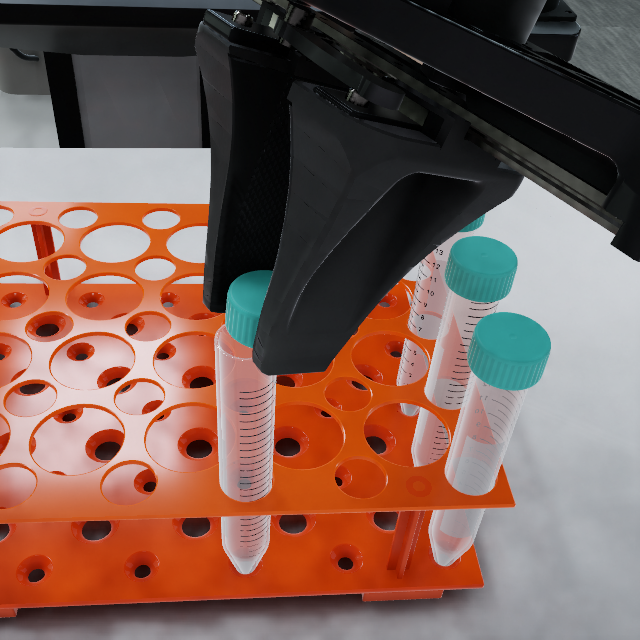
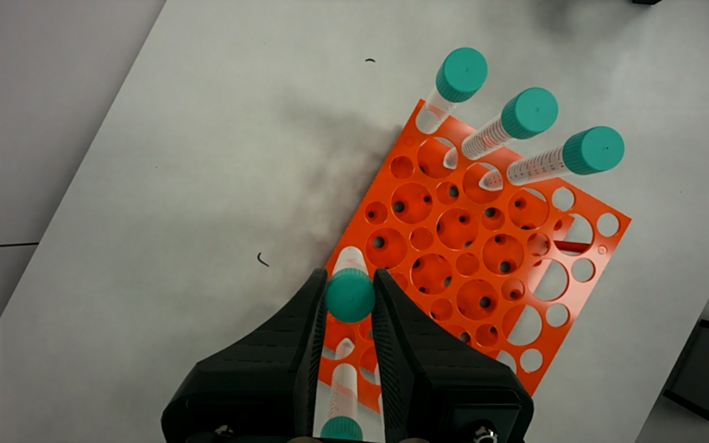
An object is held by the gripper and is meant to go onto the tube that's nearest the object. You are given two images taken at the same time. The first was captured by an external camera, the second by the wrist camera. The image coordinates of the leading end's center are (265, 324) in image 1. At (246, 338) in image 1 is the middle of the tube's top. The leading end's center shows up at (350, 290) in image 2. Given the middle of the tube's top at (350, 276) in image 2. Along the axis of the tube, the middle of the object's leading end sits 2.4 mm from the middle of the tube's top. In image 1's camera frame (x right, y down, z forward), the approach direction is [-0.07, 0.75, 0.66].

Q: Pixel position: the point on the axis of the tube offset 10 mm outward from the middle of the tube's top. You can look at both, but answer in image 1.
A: (246, 310)
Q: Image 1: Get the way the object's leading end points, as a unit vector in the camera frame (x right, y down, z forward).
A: [-0.13, 0.77, 0.62]
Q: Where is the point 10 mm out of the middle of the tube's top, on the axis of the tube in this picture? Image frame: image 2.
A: (350, 281)
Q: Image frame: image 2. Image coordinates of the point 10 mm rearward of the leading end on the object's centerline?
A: (350, 298)
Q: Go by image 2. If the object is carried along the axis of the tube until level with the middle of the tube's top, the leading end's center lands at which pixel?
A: (350, 289)
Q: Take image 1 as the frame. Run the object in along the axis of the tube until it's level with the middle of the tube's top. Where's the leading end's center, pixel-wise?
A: (265, 331)
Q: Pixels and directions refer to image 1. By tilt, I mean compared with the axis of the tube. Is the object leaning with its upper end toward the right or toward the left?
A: Its upper end is leaning toward the right.
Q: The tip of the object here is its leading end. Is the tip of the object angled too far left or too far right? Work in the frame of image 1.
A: Too far left
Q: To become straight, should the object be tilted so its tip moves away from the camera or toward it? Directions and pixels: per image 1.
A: It should be tilted so its tip moves away from the camera.
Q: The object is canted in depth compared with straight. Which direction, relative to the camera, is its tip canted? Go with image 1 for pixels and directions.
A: Toward the camera
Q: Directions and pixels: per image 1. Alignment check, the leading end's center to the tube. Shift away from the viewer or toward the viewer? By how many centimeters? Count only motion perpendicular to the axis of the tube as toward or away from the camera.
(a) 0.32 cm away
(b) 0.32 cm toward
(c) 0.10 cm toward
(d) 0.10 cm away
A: b
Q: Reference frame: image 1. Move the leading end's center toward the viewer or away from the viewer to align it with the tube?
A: toward
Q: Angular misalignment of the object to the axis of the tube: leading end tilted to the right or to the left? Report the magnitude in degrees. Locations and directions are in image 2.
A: 0 degrees
